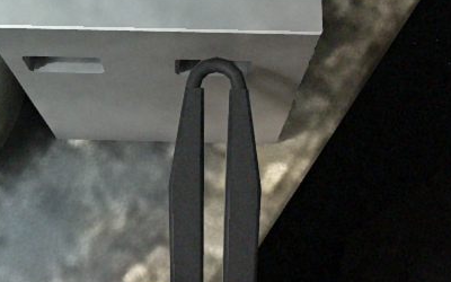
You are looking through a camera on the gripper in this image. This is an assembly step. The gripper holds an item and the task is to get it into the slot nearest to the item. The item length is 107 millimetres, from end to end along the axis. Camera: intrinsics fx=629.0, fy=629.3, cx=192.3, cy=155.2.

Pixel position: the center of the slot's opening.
(213, 68)
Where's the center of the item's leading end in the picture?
(216, 57)
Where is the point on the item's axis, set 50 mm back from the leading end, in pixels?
(213, 253)
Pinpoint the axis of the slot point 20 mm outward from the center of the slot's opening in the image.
(212, 137)
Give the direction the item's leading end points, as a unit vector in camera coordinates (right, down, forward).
[0.03, -0.96, 0.28]
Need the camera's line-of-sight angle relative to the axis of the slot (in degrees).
66 degrees
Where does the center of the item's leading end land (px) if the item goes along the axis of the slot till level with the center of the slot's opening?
(216, 49)
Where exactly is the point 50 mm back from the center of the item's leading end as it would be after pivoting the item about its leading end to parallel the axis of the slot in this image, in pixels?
(213, 253)
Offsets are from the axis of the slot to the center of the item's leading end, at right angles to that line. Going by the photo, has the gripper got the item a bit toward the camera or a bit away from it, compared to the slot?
A bit toward the camera, 11.4 mm.
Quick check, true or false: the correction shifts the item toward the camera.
False
